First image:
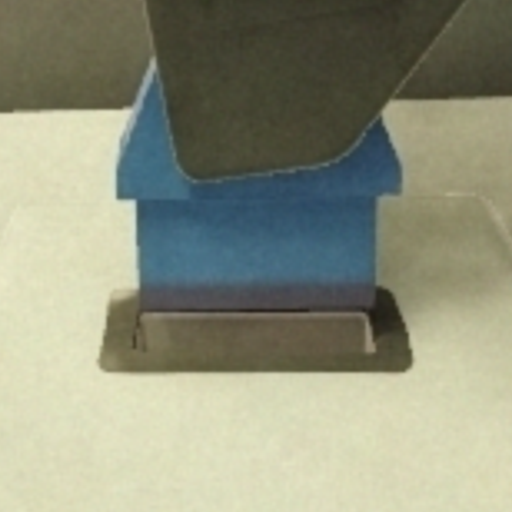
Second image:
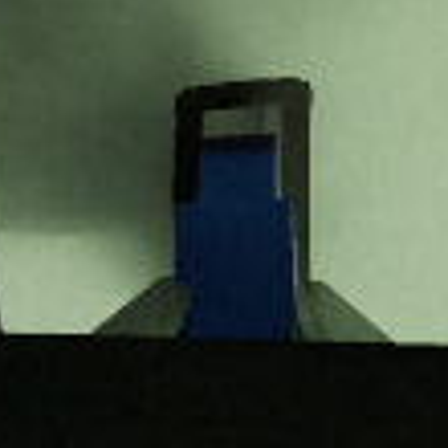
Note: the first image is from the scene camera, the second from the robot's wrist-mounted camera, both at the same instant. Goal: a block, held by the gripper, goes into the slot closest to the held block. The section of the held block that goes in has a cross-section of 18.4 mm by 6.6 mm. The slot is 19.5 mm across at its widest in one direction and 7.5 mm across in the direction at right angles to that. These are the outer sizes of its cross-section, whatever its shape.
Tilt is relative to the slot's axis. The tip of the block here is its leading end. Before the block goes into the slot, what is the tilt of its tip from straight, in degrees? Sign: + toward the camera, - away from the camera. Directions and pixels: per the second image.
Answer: -3°

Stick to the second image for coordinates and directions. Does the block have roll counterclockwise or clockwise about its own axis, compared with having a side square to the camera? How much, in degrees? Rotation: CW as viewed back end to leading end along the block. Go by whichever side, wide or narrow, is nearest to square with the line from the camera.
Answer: 6° counterclockwise

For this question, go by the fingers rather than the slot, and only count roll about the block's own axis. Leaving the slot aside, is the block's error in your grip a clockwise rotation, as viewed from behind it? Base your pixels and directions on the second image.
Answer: No

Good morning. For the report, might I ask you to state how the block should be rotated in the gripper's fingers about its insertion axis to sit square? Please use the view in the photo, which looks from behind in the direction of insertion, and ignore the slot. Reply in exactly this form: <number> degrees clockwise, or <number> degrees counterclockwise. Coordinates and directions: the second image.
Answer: 5 degrees clockwise

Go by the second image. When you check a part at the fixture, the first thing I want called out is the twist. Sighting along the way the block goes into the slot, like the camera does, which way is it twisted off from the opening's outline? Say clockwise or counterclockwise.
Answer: counterclockwise

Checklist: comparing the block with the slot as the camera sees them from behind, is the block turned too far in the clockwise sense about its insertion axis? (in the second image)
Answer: No

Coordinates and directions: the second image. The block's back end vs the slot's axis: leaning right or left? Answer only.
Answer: left
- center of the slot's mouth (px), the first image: (252, 326)
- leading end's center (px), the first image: (252, 293)
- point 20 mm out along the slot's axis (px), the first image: (245, 99)
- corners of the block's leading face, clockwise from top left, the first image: (140, 279), (358, 276), (375, 307), (138, 311)
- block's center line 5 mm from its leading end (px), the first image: (252, 234)
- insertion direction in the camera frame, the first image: [0.07, 0.94, 0.34]
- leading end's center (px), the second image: (245, 231)
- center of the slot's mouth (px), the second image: (242, 205)
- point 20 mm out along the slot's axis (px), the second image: (274, 396)
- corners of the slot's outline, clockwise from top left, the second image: (201, 110), (284, 103), (281, 297), (200, 306)
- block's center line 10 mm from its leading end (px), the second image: (242, 322)
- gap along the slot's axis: 3.2 mm
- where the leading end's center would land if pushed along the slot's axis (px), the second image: (241, 204)
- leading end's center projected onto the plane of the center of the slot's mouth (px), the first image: (253, 326)

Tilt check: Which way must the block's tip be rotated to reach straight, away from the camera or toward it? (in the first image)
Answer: The tip must be rotated 9° away from the camera.

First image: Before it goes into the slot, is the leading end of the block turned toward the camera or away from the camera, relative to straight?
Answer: toward
